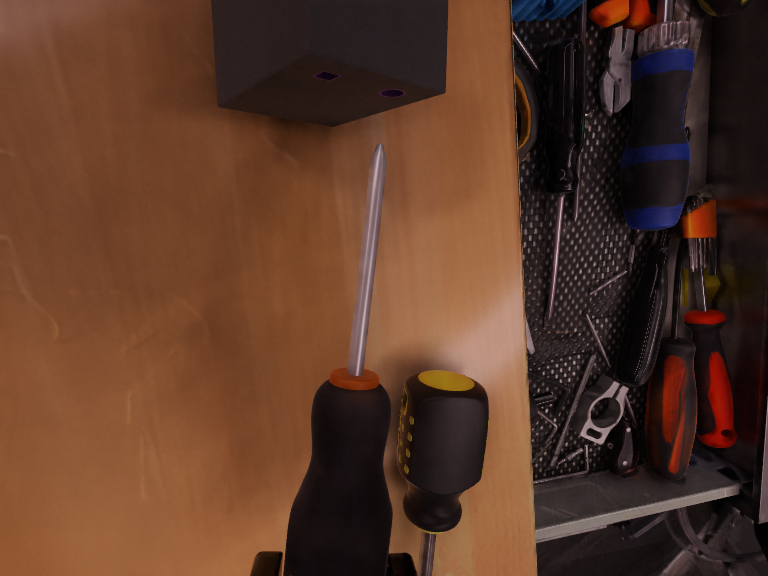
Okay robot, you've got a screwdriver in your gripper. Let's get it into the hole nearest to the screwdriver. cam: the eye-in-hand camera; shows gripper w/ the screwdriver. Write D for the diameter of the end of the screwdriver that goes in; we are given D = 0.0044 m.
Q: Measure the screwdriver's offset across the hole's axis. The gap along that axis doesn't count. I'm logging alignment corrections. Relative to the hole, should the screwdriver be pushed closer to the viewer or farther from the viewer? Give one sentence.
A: It should be pushed farther from the viewer.

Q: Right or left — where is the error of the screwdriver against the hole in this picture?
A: Left

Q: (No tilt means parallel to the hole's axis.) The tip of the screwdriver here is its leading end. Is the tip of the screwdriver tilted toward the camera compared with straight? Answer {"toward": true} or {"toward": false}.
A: {"toward": false}

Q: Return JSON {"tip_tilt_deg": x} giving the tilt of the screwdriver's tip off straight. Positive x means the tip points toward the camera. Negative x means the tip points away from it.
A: {"tip_tilt_deg": -7}

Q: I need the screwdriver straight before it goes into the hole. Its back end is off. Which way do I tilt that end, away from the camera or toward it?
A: Away from the camera.

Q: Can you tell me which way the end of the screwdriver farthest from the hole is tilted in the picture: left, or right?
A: Left

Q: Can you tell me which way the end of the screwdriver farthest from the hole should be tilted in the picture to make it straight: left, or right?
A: Right
